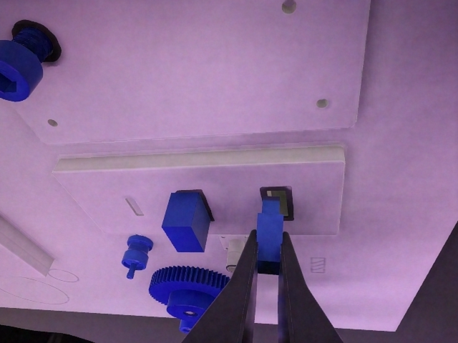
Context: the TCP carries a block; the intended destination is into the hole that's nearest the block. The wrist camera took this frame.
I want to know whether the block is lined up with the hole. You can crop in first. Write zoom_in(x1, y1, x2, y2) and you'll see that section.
zoom_in(210, 180, 340, 310)
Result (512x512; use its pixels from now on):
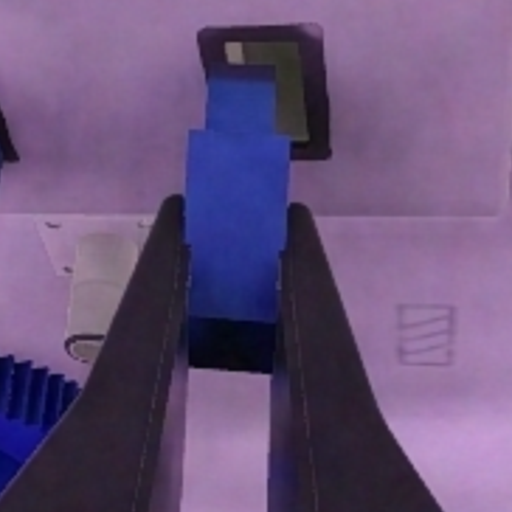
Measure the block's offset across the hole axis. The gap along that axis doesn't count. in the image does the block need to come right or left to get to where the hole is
right
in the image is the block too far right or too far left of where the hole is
too far left
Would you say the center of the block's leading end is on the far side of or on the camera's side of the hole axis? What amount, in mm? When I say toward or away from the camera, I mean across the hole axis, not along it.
far side, 2.0 mm
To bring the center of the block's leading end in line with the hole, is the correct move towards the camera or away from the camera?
towards
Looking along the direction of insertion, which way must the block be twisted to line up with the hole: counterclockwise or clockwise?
counterclockwise
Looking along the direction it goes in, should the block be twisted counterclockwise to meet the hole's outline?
Yes.
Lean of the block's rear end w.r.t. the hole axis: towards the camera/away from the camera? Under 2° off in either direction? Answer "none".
towards
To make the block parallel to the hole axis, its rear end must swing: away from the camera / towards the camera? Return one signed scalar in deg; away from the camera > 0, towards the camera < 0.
4
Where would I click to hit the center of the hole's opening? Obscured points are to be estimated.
(268, 97)
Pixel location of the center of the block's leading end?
(240, 120)
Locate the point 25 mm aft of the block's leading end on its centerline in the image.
(229, 335)
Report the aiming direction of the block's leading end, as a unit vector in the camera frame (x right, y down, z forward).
[0.12, -0.72, 0.68]
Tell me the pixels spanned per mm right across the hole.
9.7
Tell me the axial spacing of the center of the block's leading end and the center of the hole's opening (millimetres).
1.6 mm
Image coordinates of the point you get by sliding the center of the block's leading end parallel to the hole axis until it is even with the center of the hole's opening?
(240, 107)
